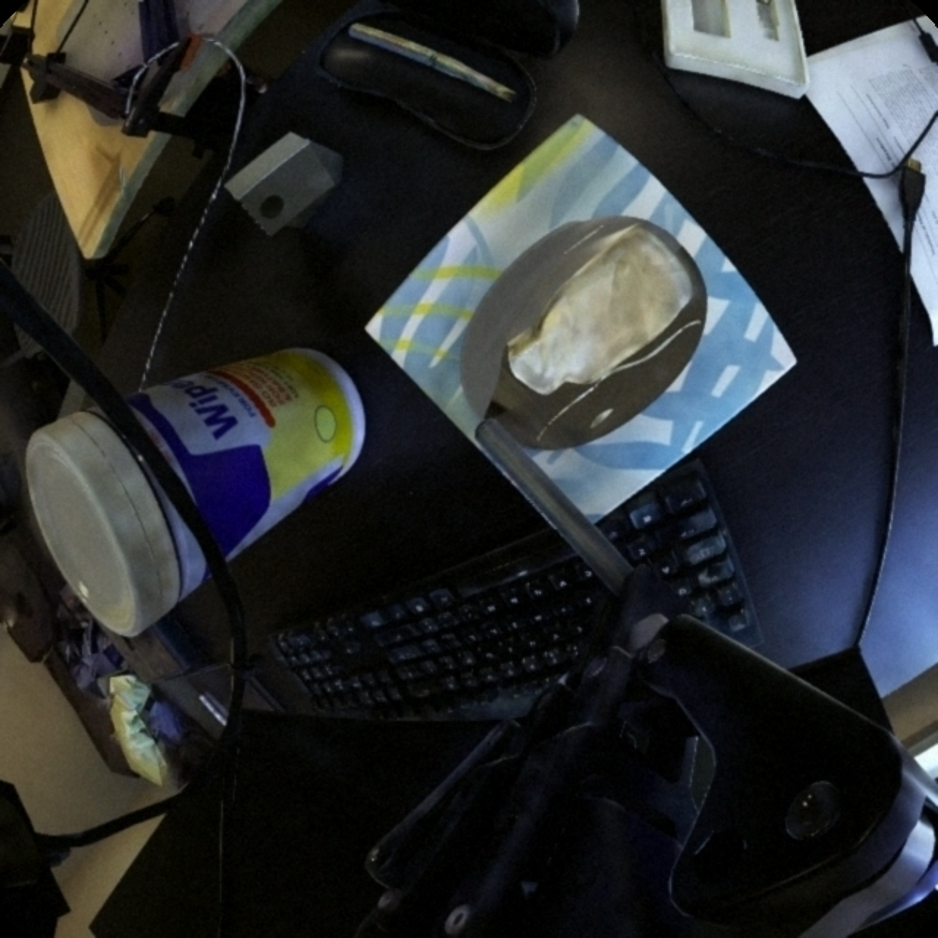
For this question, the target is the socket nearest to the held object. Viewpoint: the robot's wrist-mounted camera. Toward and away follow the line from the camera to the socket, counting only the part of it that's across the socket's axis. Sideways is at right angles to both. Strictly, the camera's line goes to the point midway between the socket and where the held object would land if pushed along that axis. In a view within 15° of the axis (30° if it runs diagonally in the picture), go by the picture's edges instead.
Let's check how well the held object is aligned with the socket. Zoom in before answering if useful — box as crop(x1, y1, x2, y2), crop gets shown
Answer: crop(180, 170, 590, 580)
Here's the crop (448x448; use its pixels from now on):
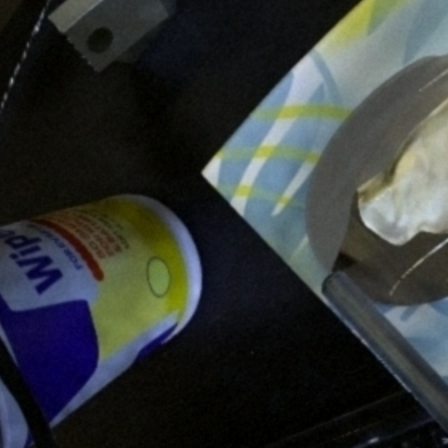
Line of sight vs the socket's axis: 31°
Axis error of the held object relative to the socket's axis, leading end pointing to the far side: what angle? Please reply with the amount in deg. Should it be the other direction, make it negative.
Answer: 2
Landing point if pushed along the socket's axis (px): (93, 40)
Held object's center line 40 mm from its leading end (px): (419, 377)
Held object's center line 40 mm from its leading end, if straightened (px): (420, 376)
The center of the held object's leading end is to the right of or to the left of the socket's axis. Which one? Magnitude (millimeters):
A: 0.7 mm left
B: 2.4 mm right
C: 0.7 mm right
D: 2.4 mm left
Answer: D
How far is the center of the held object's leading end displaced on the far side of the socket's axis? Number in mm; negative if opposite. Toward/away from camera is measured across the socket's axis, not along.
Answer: -3.3
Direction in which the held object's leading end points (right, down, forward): [-0.62, -0.71, 0.32]
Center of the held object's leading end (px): (328, 278)
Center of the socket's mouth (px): (100, 40)
